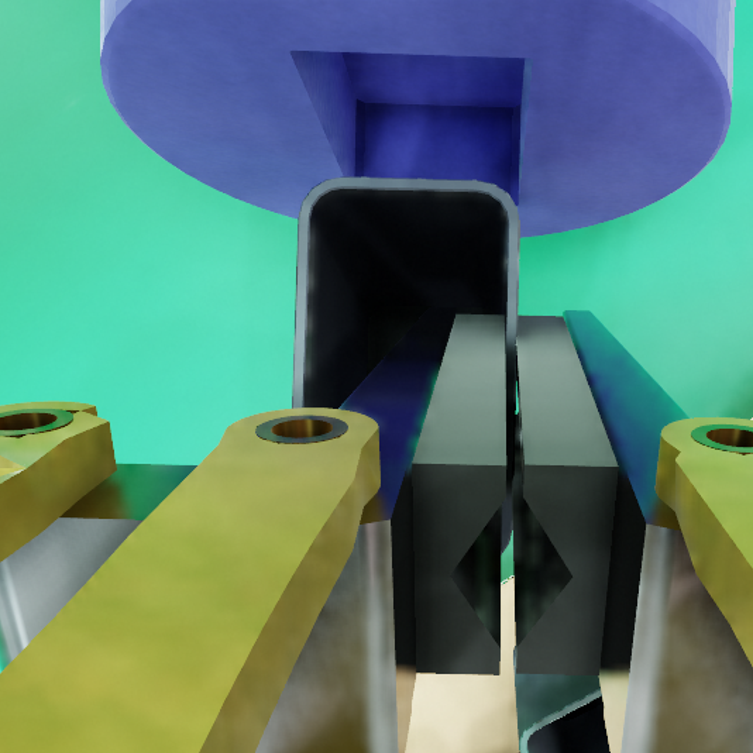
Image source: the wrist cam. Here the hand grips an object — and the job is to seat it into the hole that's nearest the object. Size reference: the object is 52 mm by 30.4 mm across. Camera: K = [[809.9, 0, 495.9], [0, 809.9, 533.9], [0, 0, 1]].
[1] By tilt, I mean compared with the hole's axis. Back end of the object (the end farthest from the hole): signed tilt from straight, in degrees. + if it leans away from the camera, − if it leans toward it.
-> -3.8°
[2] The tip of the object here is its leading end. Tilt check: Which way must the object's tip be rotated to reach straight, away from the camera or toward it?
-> The tip must be rotated 3.8° toward the camera.
